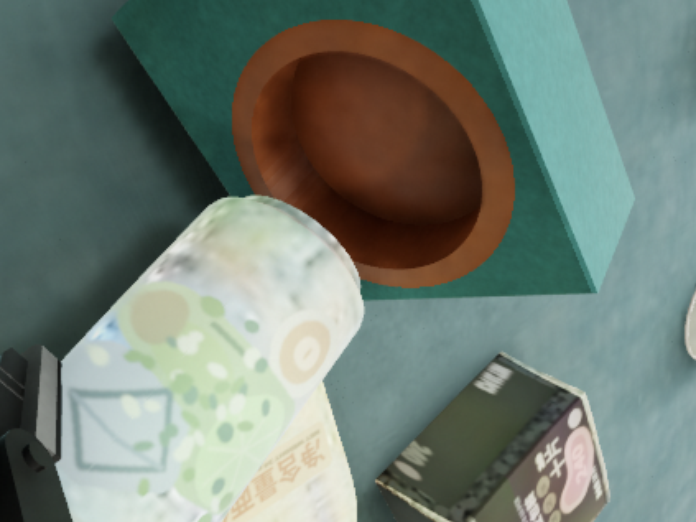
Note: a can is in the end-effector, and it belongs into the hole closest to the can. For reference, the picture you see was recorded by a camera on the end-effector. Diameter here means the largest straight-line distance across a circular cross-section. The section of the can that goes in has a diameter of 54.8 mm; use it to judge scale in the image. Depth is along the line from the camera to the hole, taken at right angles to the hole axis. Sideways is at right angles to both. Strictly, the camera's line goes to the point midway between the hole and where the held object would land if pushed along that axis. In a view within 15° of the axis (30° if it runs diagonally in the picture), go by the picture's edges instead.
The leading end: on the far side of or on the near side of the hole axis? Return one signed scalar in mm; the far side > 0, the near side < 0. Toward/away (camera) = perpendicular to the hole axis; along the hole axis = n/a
33.1
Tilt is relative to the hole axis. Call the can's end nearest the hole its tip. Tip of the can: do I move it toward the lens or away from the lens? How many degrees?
Away from the lens, 9°
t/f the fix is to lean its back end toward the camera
true
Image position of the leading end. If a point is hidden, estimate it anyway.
(295, 252)
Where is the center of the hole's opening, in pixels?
(354, 173)
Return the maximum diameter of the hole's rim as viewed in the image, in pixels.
253 px
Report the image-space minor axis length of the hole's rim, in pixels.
189 px
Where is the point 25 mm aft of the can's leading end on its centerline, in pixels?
(243, 315)
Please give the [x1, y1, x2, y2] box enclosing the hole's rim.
[251, 51, 481, 268]
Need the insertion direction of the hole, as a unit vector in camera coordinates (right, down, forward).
[0.58, -0.66, 0.48]
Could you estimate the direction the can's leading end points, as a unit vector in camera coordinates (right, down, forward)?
[0.61, -0.71, 0.35]
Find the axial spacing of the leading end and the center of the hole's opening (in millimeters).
5.4 mm
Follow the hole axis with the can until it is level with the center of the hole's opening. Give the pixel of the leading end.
(305, 240)
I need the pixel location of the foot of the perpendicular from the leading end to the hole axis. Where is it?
(343, 186)
